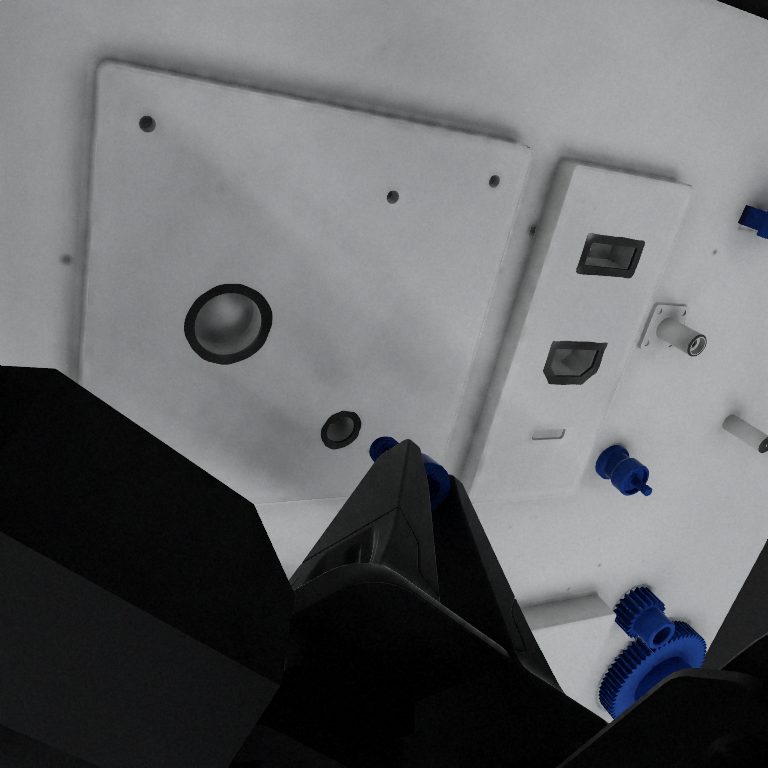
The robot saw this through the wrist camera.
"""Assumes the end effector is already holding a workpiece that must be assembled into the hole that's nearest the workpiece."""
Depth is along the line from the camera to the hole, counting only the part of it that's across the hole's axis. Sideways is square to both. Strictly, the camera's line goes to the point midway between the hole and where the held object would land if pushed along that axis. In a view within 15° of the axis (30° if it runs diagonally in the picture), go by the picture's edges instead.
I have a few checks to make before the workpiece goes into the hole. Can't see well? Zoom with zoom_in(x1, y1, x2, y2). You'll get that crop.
zoom_in(290, 370, 410, 490)
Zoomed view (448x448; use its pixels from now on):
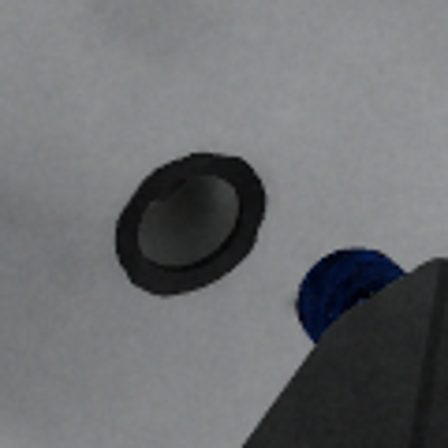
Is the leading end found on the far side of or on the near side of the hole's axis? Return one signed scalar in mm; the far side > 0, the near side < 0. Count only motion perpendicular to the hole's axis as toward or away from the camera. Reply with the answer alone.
-0.2
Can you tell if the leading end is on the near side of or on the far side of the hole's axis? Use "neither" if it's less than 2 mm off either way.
neither
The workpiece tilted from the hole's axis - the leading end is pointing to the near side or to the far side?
Far side
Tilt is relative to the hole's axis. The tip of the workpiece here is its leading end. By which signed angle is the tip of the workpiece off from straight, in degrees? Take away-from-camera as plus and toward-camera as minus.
+14°
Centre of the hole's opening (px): x=190, y=224
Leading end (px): x=349, y=297
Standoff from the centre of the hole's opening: 18.2 mm
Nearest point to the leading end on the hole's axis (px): x=284, y=351
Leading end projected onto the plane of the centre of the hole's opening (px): x=251, y=175
